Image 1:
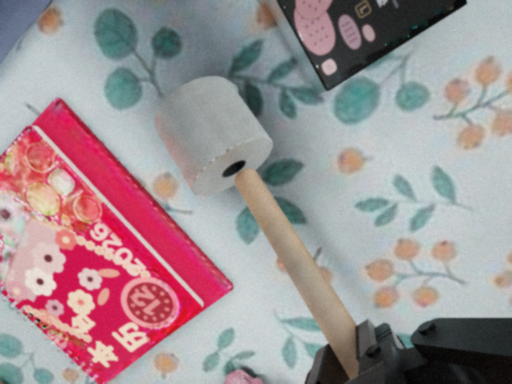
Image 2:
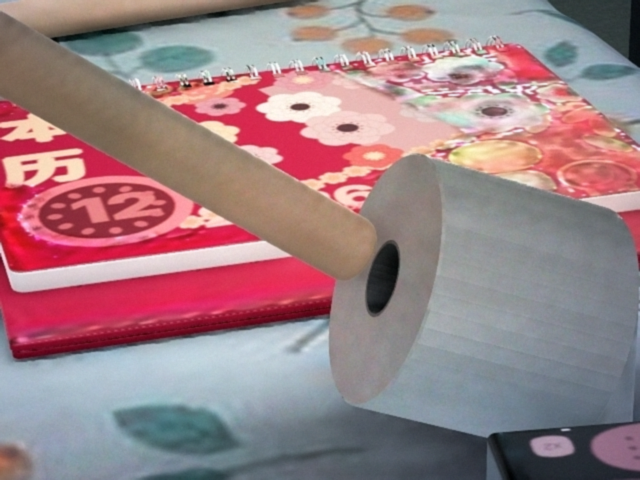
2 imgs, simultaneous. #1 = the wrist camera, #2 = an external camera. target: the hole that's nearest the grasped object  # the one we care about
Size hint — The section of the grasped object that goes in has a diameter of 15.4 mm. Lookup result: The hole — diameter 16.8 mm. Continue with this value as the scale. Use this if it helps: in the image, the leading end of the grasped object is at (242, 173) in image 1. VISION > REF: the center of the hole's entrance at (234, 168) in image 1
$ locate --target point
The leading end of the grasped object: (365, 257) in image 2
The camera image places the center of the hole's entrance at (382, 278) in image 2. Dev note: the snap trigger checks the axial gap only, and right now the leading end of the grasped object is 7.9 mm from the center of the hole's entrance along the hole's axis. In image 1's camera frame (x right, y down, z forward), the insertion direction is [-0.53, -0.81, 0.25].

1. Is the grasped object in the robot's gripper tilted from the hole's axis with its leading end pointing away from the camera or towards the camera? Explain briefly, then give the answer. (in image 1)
If it were straight, the grasped object would be seen about 71° from end-on
It's seen about 57° from end-on
Its tail end leans 71 - 57 = 14° towards the camera, so its leading end points away from the camera
=> Away
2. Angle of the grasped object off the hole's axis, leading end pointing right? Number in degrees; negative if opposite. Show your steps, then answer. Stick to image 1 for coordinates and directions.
Leading end at (242, 173)
50 mm back along its center line: (284, 239)
If it were straight, that would be at (288, 241)
The difference has a component of 2.1 px left
At about 1.78 px/mm, that's 2.1 / 1.78 = 1.2 mm
Its tail end leans asin(1.2 / 50) = 1° that way, so its leading end points right
=> 1
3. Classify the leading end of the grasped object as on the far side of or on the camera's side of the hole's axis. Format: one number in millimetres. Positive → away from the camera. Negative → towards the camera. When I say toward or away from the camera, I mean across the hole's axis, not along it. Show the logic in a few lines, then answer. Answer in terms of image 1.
Image 1: leading end at (242, 173), hole at (234, 168)
Image 2: leading end at (365, 257), hole at (382, 278)
Let g be the gap along the axis, d the offset away from image 1's camera, and s the offset to the right in image 1
s ≈ 3.1 mm
In image 1 it looks 5.2 mm out along the axis: 0.94 g + 0.34 d = 5.2
In image 2 it looks -3.7 mm across the axis (down is positive): 0.83 d + 0.55 s = -3.7
Solving: g = 7.9 mm, d = -6.5 mm
=> -6.5
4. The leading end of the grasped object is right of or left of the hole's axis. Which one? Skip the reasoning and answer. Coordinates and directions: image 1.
Right
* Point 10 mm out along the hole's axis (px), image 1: (242, 181)
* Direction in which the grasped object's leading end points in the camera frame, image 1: [-0.47, -0.74, 0.48]
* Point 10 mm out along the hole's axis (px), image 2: (343, 268)
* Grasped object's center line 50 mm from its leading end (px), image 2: (185, 156)
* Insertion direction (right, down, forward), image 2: [0.91, 0.24, 0.34]
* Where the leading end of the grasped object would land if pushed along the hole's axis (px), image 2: (396, 265)
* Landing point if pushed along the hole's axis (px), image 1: (236, 163)
